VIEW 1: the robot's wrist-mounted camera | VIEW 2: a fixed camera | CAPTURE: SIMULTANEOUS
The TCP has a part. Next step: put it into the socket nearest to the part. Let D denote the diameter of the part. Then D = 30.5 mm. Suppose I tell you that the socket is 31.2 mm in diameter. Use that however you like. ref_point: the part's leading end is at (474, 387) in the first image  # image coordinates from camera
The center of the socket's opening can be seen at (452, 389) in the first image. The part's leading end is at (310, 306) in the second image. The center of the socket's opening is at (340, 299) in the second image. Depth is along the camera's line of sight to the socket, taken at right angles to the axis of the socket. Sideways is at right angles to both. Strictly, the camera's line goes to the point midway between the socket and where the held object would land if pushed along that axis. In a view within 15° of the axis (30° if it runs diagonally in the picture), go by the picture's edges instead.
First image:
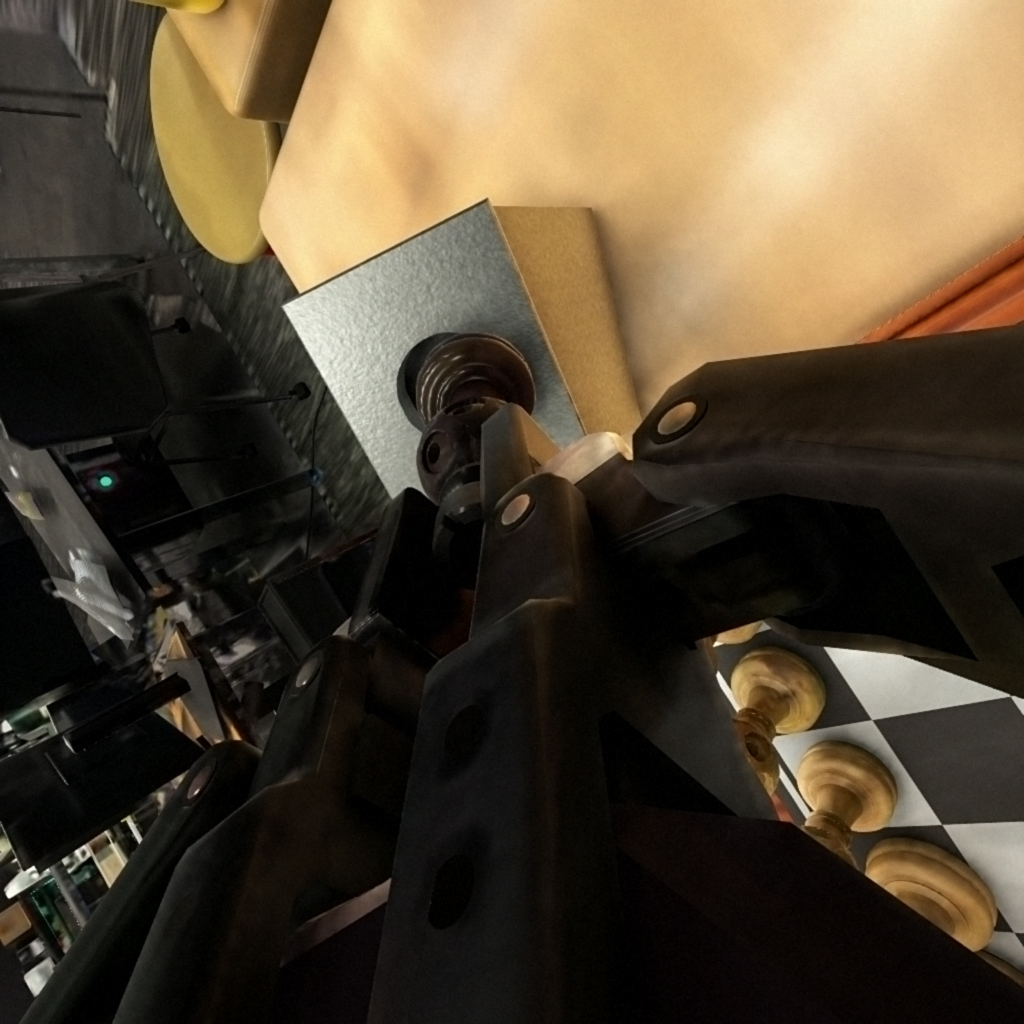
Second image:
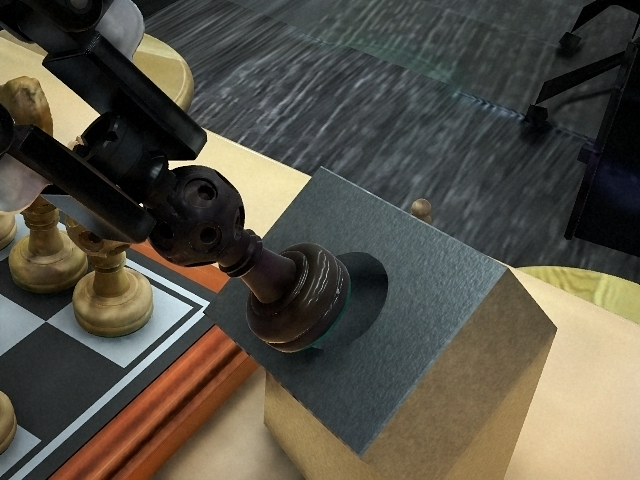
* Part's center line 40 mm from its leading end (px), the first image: (479, 450)
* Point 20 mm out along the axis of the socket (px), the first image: (445, 407)
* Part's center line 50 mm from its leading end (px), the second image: (180, 206)
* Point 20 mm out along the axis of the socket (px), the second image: (300, 264)
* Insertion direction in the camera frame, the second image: [0.54, 0.51, 0.67]
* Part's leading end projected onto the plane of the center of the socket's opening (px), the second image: (323, 317)
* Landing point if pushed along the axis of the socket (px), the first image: (476, 382)
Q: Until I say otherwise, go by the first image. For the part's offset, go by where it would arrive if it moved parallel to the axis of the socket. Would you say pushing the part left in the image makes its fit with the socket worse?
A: No
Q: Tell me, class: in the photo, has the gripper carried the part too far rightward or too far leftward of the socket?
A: It has carried it too far rightward.
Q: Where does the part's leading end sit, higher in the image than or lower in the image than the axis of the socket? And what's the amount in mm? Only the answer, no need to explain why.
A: Higher, 2 mm
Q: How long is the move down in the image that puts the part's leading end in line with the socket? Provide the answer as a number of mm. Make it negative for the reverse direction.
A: 2
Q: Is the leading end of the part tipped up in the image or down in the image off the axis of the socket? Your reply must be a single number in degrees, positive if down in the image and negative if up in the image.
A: -6.7
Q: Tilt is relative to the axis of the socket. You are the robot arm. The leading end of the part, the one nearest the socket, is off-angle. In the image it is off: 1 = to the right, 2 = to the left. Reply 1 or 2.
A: 2
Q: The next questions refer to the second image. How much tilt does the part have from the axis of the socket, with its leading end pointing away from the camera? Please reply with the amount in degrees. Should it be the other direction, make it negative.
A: -7.9
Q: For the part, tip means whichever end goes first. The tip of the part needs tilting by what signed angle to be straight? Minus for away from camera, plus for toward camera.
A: -7.9°
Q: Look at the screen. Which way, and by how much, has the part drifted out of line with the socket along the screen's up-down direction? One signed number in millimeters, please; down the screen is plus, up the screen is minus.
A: +7 mm
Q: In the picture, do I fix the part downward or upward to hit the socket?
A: Fix it upward in the picture.
